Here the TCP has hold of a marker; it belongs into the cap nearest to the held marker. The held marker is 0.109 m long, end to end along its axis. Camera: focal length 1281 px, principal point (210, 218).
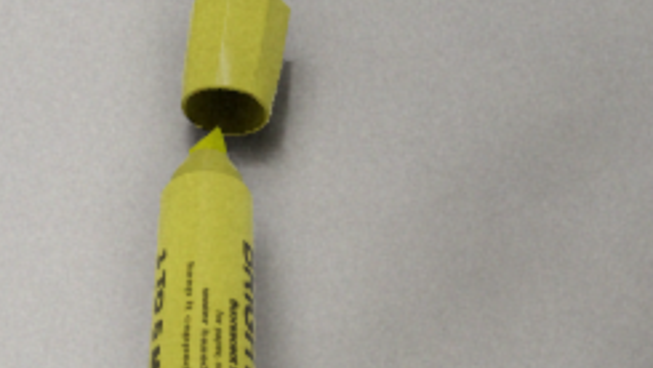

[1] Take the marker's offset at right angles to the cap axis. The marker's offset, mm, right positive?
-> -2.0 mm

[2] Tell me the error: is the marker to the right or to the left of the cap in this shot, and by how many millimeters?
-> To the left, 2.0 millimeters

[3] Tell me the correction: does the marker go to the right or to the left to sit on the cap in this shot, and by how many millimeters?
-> To the right, 2.0 millimeters

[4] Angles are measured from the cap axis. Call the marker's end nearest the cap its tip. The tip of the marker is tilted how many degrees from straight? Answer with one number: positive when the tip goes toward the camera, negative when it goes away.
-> -11.4°

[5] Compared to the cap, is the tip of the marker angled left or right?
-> Left.

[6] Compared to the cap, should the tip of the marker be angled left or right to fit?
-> Right.

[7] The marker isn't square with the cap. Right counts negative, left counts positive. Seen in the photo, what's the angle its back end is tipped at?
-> -5.3°
